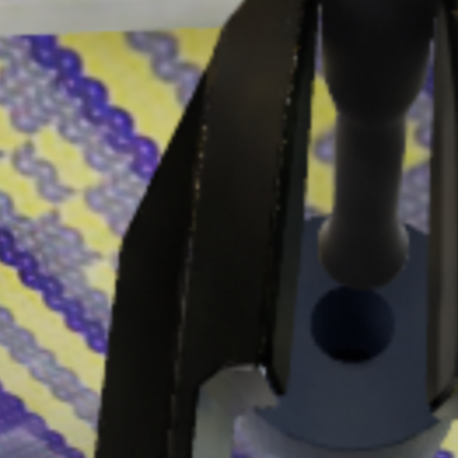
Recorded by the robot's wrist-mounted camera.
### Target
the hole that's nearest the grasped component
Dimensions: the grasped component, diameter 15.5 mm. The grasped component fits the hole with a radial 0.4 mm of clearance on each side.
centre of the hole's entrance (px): [352, 323]
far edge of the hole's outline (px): [356, 285]
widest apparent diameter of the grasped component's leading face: 89 px
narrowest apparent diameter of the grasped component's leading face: 78 px
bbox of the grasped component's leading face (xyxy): [318, 213, 407, 291]
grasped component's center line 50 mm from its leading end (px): [374, 65]
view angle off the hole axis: 24°
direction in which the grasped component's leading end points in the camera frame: [0.01, 0.61, 0.79]
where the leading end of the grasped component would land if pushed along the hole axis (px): [358, 303]

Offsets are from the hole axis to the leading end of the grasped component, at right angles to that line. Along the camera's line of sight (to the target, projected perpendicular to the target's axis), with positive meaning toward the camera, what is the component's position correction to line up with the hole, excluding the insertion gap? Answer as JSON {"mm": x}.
{"mm": 4.5}

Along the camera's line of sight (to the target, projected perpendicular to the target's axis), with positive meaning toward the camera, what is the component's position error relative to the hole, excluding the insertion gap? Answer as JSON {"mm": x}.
{"mm": -4.5}

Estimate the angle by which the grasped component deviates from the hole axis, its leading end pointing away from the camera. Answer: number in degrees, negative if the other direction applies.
0

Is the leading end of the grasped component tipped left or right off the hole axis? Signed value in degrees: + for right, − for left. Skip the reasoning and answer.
1
